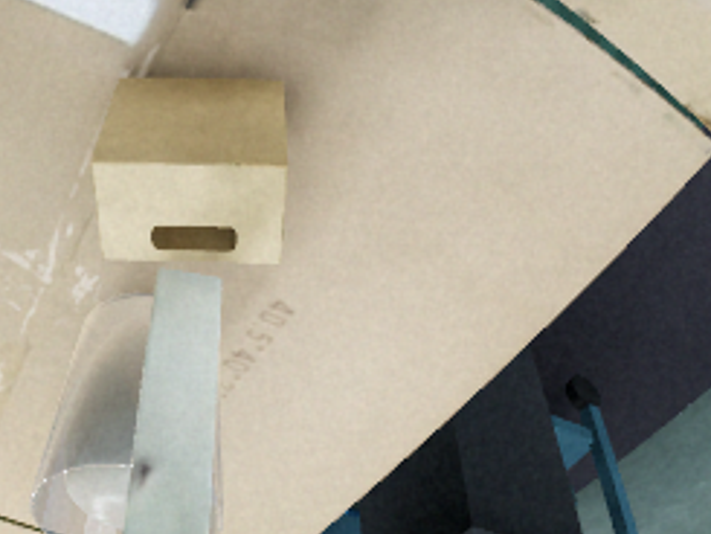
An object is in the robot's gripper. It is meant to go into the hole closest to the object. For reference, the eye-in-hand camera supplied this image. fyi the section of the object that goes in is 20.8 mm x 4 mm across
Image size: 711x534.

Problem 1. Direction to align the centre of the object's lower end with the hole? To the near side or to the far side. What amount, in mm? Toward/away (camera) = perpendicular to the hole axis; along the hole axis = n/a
13.7 mm to the near side
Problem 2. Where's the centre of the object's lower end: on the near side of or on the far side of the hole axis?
Far side
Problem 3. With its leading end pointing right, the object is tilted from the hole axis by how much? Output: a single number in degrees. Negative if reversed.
0
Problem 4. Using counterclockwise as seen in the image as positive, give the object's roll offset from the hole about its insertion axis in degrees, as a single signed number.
-7
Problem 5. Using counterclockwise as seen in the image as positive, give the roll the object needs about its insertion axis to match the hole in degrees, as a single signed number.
7
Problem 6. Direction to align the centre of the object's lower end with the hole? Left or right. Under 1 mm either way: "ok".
ok
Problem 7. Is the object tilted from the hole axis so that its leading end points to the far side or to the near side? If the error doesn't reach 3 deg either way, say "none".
none
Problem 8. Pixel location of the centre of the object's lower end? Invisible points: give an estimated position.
[189, 276]
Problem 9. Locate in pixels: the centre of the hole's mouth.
[193, 238]
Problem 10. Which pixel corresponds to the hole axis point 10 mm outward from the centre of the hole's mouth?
[191, 259]
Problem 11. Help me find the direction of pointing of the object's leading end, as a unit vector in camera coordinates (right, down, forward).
[0.05, -0.74, 0.68]
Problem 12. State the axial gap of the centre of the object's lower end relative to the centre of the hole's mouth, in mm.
1.5
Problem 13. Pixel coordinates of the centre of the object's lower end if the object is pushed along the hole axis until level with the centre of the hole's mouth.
[189, 273]
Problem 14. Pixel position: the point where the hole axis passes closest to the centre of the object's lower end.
[193, 241]
